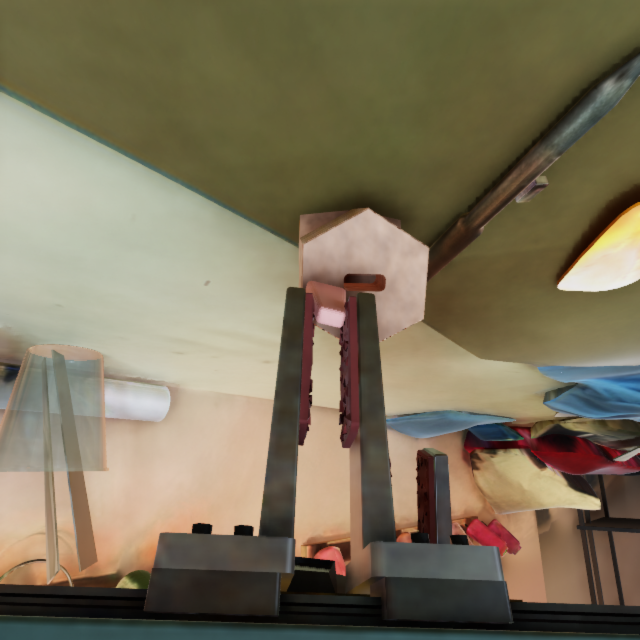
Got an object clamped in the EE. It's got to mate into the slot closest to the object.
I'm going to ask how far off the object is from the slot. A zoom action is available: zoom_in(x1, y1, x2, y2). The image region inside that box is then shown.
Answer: zoom_in(230, 170, 430, 370)
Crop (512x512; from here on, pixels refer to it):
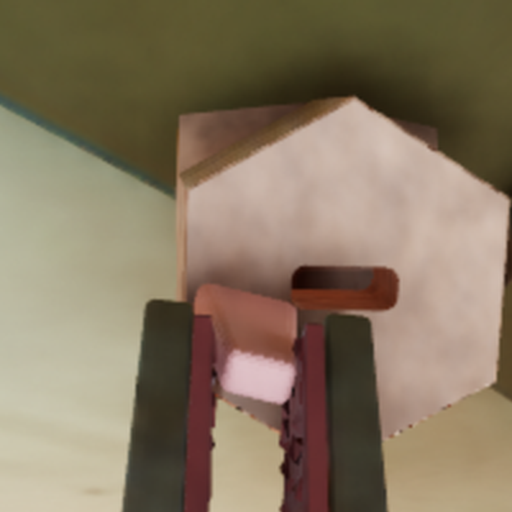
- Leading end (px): (244, 308)
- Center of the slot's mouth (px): (344, 288)
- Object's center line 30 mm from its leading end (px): (256, 369)
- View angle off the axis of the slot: 12°
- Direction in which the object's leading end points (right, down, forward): [-0.03, -0.29, 0.96]
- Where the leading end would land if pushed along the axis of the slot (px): (243, 305)
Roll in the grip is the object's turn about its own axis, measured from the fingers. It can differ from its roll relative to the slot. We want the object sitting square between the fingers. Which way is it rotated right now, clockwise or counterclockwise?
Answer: Right now it's rotated clockwise, by 9°.
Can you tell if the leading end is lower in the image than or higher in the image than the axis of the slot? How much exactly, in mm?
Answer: Lower, 2.3 mm
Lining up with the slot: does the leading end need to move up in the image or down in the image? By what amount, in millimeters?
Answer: Up, 2.3 mm
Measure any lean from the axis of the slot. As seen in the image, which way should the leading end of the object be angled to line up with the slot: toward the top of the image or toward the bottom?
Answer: bottom
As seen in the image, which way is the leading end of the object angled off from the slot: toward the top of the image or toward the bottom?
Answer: top
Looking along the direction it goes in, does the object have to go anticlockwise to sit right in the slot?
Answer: Yes
